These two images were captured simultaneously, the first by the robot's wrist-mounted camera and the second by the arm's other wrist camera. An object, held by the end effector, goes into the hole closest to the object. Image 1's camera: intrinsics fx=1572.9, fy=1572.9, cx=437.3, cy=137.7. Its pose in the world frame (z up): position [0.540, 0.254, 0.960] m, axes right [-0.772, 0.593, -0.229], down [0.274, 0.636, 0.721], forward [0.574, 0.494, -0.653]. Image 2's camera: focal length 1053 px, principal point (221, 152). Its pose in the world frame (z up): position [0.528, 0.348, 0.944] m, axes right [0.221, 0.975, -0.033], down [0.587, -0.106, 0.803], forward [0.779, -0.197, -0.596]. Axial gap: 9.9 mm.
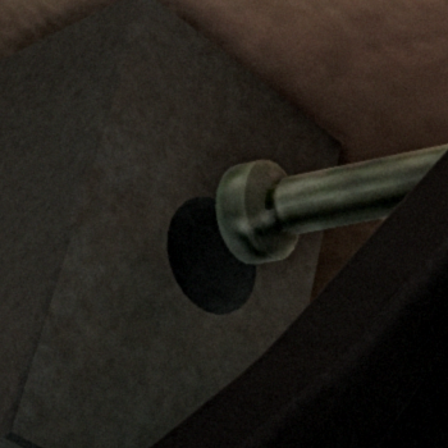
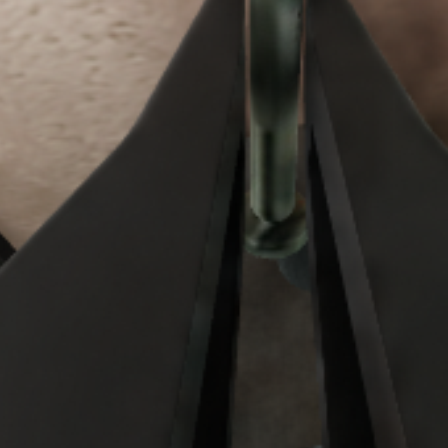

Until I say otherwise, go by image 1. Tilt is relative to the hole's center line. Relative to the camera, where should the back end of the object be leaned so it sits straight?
Toward the camera
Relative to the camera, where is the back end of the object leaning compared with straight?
Away from the camera
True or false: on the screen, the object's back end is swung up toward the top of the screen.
False
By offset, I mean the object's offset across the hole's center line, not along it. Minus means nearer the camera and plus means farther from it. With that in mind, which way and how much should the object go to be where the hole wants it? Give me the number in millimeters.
+4.9 mm
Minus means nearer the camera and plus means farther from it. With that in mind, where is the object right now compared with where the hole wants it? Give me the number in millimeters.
-4.9 mm
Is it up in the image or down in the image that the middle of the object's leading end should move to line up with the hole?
Down
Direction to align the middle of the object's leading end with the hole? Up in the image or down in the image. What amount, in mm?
Down, 3.0 mm
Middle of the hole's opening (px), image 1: (212, 255)
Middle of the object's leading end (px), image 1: (239, 215)
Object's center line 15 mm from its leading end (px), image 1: (368, 190)
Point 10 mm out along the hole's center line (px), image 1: (280, 232)
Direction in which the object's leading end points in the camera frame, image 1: [-0.88, 0.18, 0.43]
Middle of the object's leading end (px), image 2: (272, 231)
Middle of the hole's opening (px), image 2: (321, 252)
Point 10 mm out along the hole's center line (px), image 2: (310, 214)
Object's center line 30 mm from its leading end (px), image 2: (274, 79)
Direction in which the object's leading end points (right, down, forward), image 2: [0.03, 0.64, 0.77]
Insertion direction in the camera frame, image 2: [0.22, 0.59, 0.78]
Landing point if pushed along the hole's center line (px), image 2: (284, 268)
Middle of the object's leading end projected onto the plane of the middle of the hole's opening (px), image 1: (172, 239)
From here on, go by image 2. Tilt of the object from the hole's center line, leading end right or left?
Left
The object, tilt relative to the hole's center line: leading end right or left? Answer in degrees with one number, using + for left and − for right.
11.5
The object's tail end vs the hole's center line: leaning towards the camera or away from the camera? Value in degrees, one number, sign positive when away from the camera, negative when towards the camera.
0.1
